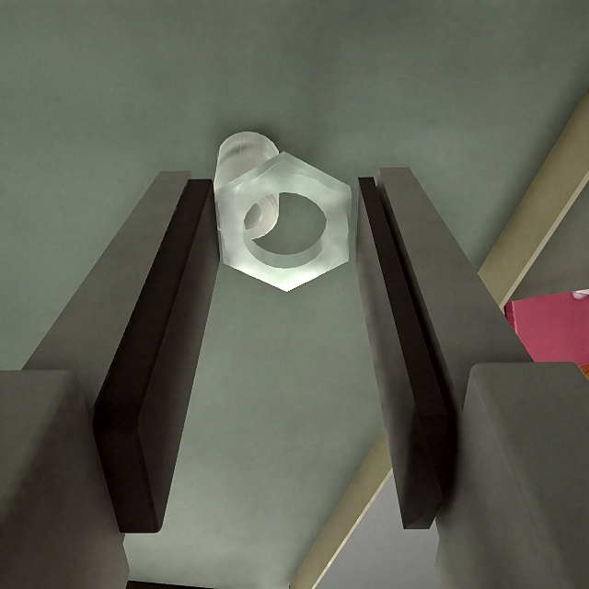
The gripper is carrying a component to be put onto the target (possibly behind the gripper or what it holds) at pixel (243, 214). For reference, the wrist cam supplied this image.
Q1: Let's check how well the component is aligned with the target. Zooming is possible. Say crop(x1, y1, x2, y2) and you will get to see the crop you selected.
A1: crop(50, 20, 380, 350)
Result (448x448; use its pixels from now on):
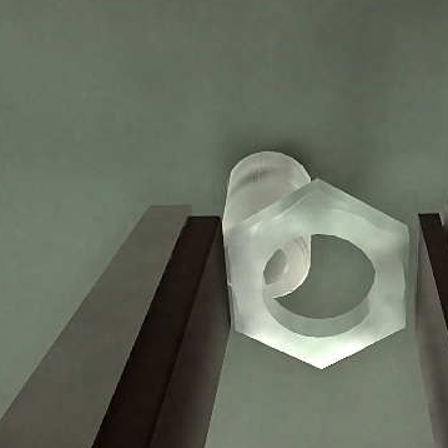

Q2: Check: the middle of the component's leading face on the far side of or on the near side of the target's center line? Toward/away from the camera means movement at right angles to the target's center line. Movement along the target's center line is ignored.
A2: Near side

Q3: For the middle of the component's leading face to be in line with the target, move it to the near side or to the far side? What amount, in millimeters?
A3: Far side, 7.1 mm

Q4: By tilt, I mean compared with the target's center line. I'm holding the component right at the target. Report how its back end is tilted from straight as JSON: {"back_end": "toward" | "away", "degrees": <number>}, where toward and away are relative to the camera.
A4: {"back_end": "toward", "degrees": 7}

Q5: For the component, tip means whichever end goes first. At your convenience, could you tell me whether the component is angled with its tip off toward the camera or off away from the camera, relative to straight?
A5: Away
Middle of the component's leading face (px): [319, 270]
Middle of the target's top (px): [263, 263]
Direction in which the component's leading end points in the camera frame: [-0.01, -0.57, 0.82]
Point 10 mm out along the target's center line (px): [257, 316]
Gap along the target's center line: 11.1 mm
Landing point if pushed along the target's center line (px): [319, 213]
